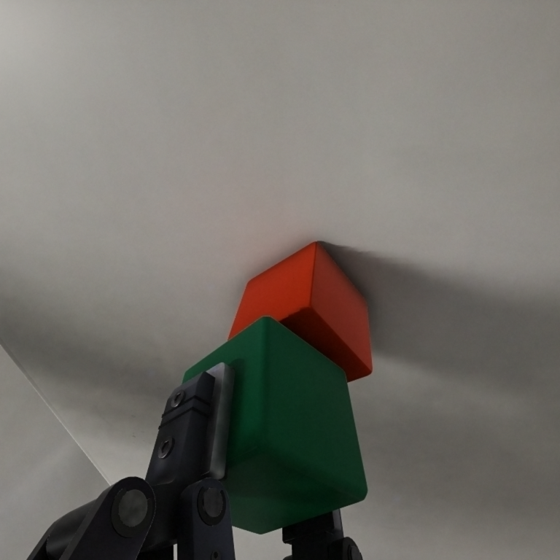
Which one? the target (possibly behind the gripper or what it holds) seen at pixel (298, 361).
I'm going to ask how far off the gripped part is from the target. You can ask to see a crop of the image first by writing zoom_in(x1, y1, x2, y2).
zoom_in(120, 220, 440, 540)
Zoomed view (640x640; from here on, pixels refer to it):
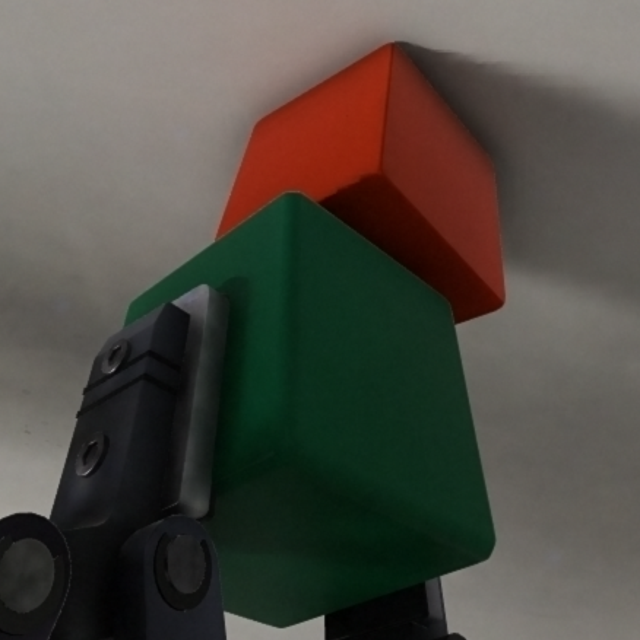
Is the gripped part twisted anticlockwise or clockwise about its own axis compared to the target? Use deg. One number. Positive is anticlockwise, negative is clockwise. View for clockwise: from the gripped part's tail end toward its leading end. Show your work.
Across its leading end, its midline runs from (203, 244) to (365, 346)
Matched to the target, that would run from (209, 240) to (359, 349)
So it's rolled about 4° anticlockwise
=> 4
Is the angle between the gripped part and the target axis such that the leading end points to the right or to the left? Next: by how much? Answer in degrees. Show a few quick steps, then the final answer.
Leading end at (290, 299)
50 mm back along its center line: (284, 560)
If it were straight, that would be at (237, 557)
The difference has a component of 46.6 px to the right
At about 6.34 px/mm, that's 46.6 / 6.34 = 7.4 mm
Its tail end leans asin(7.4 / 50) = 9° that way, so its leading end points to the left
=> left, 9°
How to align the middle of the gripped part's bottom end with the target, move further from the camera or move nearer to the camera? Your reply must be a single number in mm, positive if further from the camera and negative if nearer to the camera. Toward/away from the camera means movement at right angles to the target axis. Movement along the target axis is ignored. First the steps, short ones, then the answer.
Leading end at (290, 299), target at (356, 281)
Gap along the axis ≈ 9.0 mm
Pushed straight on, it lands at (297, 267)
Its miss has a component of 4.5 px nearer to the camera
Scale that way ≈ 2.84 px/mm
Offset = 4.5 / 2.84 = 1.6 mm
=> 1.6
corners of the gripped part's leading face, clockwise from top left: (126, 300), (293, 180), (452, 298), (288, 388)
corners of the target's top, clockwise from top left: (206, 255), (380, 170), (509, 308), (339, 366)
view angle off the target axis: 51°
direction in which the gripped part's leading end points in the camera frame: [-0.02, -0.61, 0.79]
